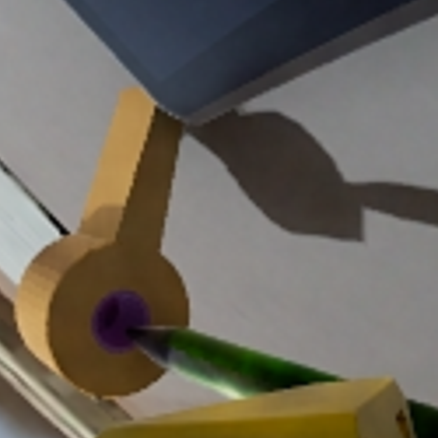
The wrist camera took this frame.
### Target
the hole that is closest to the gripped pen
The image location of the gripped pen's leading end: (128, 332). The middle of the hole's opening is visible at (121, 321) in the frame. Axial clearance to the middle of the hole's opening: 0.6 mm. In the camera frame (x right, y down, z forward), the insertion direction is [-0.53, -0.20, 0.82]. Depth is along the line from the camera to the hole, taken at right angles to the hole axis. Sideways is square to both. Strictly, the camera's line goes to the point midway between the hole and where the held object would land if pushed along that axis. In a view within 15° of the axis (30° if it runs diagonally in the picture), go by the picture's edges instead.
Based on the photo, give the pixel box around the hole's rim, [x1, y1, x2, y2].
[96, 295, 145, 347]
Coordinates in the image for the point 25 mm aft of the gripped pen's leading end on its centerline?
(193, 355)
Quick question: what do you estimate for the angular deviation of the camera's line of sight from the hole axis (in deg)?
27
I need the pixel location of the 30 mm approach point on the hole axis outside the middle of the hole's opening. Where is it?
(187, 354)
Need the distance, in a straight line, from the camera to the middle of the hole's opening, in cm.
15.8 cm
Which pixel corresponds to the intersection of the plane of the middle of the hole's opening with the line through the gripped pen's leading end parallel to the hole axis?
(127, 331)
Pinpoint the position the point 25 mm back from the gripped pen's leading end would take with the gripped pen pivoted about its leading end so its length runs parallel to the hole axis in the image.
(183, 359)
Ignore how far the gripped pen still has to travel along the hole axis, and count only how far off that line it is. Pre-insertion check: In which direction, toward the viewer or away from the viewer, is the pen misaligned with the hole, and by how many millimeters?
Away from the viewer, 2.5 mm
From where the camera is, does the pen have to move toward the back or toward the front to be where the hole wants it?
front
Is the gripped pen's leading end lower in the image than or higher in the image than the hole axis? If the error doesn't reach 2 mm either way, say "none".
none
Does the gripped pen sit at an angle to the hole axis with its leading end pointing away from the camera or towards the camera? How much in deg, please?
4 deg towards
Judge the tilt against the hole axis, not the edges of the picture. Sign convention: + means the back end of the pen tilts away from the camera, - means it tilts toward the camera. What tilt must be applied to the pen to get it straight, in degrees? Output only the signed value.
-4
